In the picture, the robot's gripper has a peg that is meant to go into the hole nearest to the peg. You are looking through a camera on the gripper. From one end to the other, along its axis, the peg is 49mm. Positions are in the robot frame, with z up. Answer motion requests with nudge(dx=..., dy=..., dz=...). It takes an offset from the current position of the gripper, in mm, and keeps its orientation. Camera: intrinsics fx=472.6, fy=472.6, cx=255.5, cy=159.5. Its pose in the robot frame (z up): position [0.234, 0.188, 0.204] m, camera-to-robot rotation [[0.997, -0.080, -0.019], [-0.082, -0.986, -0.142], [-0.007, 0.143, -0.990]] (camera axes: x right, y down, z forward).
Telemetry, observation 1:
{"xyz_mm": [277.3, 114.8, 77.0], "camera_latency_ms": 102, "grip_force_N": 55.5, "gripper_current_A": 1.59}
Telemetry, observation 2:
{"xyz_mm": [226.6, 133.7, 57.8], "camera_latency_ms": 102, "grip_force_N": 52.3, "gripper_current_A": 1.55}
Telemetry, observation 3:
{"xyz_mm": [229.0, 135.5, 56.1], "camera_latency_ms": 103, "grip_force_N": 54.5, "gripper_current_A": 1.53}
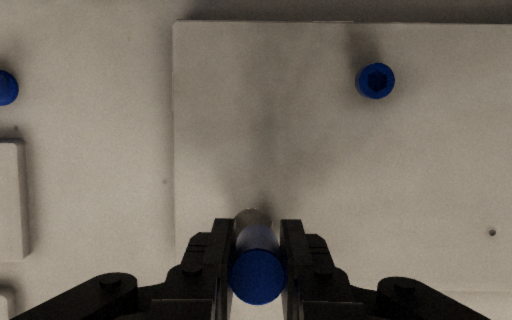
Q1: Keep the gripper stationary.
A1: nudge(dx=0.0, dy=0.0, dz=0.0)
